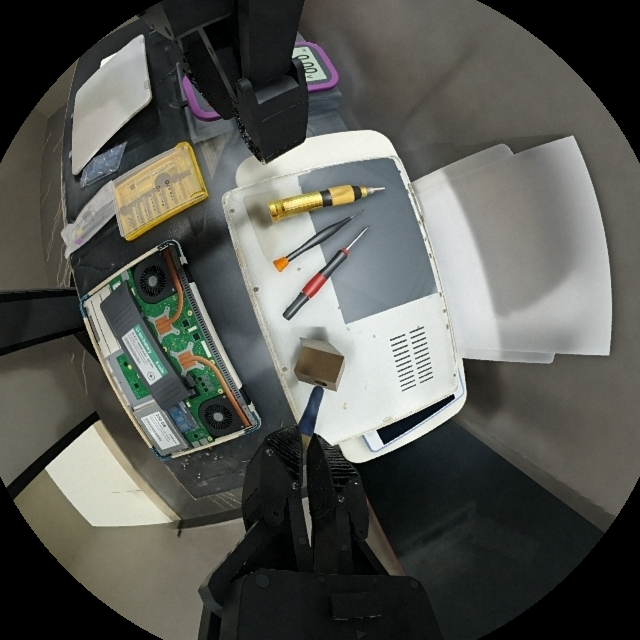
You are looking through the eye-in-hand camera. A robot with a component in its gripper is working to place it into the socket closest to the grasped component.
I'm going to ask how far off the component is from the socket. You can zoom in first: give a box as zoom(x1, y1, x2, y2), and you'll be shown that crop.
zoom(260, 330, 360, 430)
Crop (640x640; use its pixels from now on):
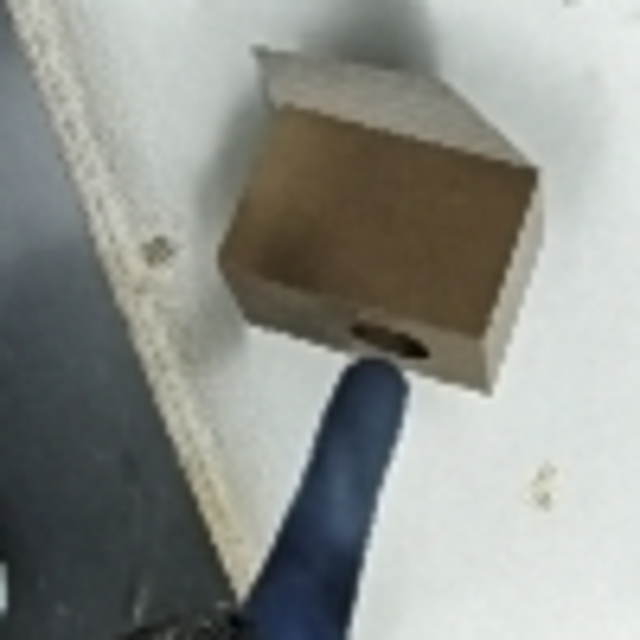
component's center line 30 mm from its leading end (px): (313, 570)
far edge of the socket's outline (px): (385, 352)
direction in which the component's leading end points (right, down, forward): [0.29, -0.76, 0.59]
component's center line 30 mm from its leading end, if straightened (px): (303, 571)
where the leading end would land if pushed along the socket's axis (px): (395, 325)

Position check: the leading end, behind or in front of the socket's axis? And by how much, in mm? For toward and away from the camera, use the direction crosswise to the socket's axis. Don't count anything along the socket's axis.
Unclear from this view: somewhere between 18 mm in front and 5 mm in front. A closer look or another angle would help.
